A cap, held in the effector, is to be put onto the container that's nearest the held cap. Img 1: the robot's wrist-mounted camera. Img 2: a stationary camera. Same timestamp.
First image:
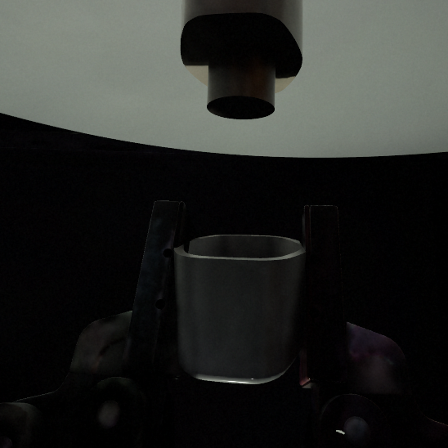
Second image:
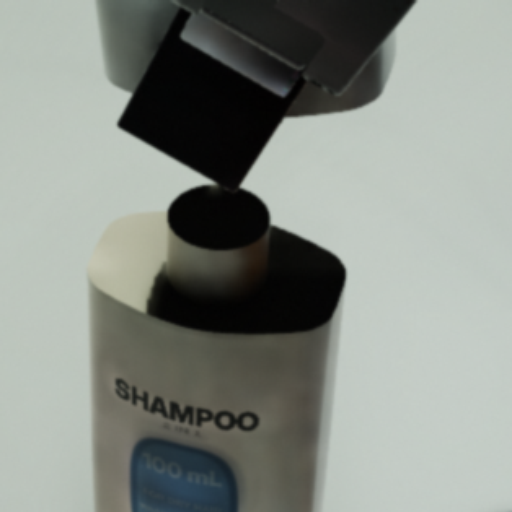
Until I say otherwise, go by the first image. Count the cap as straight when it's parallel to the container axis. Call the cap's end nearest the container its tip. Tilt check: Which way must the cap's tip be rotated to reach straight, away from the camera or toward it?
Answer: The tip must be rotated 6° away from the camera.

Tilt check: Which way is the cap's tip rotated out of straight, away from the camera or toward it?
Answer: The tip is rotated 6° toward the camera.

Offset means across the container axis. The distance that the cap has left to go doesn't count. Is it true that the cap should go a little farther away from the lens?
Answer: Yes

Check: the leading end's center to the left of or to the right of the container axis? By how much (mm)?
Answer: Right, 2 mm

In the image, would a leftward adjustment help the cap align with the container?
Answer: Yes

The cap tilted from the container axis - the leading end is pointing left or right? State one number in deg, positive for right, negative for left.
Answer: -1

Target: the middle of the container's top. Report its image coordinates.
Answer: (240, 109)

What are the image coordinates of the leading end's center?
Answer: (242, 243)

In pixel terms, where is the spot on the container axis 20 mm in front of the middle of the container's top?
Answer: (238, 183)

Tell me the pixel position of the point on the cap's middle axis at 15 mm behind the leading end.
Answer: (242, 305)

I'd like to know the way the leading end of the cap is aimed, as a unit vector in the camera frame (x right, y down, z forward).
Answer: [0.01, -1.00, 0.00]

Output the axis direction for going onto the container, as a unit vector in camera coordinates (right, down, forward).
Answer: [0.03, -0.99, 0.10]

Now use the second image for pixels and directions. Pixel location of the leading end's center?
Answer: (249, 60)

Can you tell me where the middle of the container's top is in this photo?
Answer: (218, 216)

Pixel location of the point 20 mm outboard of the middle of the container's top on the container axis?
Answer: (221, 124)

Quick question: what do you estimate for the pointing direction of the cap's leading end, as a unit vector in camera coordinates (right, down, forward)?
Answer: [0.07, 0.74, 0.67]

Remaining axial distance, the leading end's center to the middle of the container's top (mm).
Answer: 35 mm

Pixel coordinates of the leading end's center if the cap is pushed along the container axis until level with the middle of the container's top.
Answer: (241, 228)

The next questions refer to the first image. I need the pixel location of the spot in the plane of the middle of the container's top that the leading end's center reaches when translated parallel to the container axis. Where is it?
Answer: (246, 102)
